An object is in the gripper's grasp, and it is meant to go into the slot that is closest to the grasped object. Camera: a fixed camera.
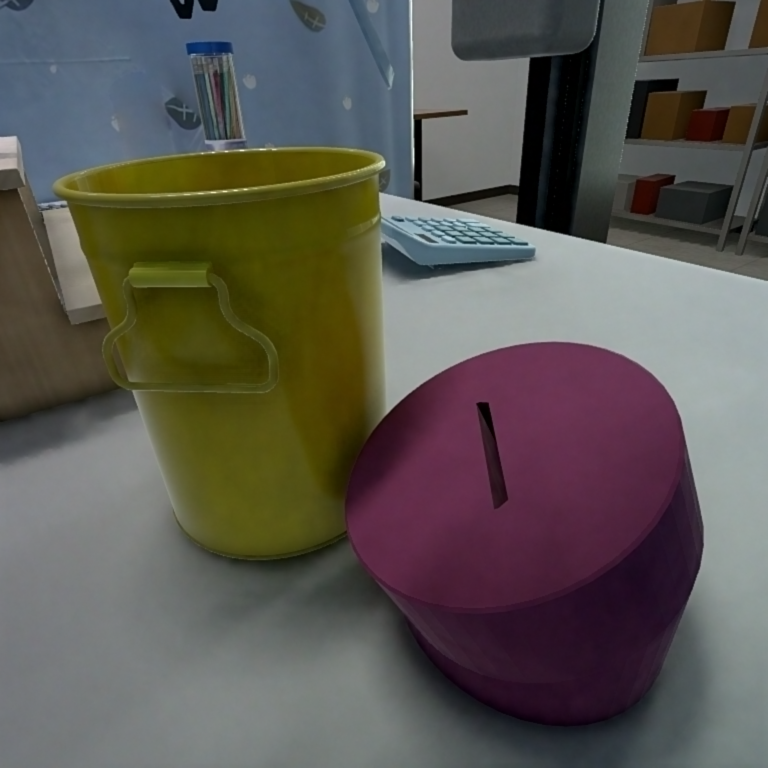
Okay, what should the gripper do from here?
Turn the object 3.6 degrees clockwise, as seen from its rear end. Shift the object 13 mm to the left and 3 mm away from the viewer. Then slide it straight in.
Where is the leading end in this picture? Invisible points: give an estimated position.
(392, 81)
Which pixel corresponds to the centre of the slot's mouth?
(490, 448)
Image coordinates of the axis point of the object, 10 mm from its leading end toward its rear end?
(364, 16)
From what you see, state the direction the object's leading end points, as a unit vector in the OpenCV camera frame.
[0.45, 0.74, 0.50]
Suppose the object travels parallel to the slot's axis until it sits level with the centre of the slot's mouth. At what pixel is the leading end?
(542, 435)
